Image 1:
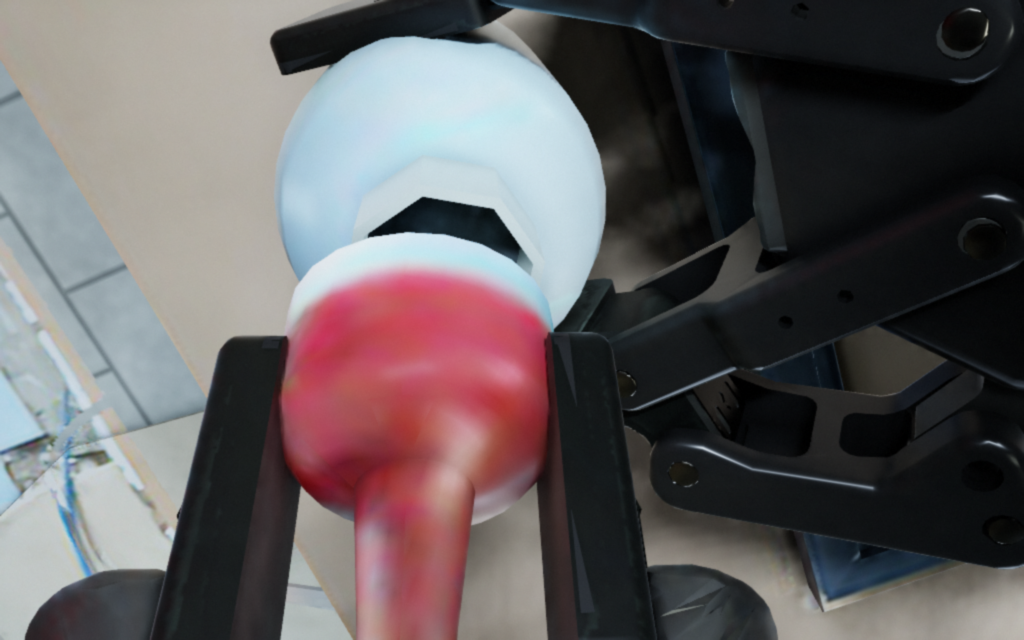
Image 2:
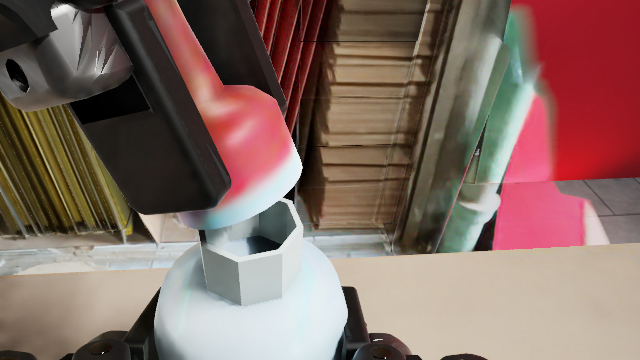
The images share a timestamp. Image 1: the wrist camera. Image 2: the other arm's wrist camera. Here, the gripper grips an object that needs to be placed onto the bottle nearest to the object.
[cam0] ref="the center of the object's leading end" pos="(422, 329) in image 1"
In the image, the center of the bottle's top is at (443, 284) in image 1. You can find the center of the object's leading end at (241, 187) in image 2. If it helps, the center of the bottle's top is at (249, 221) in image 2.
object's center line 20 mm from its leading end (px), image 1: (416, 468)
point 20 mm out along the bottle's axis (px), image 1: (443, 352)
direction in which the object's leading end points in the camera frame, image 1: [-0.03, -0.71, 0.70]
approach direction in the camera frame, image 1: [-0.07, -0.39, 0.92]
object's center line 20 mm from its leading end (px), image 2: (204, 110)
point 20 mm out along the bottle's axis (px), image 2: (244, 152)
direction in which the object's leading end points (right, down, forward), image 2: [0.31, 0.82, 0.47]
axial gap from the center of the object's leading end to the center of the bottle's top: 8 mm
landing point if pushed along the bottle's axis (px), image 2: (242, 212)
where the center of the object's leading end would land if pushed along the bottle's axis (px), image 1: (423, 304)
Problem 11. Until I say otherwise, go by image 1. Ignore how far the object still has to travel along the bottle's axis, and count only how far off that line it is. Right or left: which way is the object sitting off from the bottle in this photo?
left
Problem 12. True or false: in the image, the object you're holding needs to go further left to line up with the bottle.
False
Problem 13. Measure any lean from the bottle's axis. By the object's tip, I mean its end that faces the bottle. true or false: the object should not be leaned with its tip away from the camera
false
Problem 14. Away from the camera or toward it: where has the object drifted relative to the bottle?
Away from it
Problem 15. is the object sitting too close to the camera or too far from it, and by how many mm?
too far from the camera, 3 mm
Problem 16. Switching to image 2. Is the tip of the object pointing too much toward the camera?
Yes
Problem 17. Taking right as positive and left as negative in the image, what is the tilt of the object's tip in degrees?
19°
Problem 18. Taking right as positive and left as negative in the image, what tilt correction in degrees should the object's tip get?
-19°
